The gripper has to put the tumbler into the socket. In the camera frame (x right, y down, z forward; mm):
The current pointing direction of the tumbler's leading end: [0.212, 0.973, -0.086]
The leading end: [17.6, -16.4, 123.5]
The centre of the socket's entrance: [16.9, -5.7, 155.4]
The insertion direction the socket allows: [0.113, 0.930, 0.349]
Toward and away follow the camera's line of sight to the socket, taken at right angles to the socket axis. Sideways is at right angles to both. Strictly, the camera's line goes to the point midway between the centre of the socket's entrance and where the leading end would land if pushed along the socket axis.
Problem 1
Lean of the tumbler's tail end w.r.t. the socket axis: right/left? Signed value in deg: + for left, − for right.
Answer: 9

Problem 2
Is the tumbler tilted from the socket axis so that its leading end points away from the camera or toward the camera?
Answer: toward

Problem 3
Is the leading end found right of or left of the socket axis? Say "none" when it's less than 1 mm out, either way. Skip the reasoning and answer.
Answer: right

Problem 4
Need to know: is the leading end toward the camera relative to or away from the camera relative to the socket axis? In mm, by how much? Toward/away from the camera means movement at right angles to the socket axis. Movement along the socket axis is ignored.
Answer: 25.7 mm toward
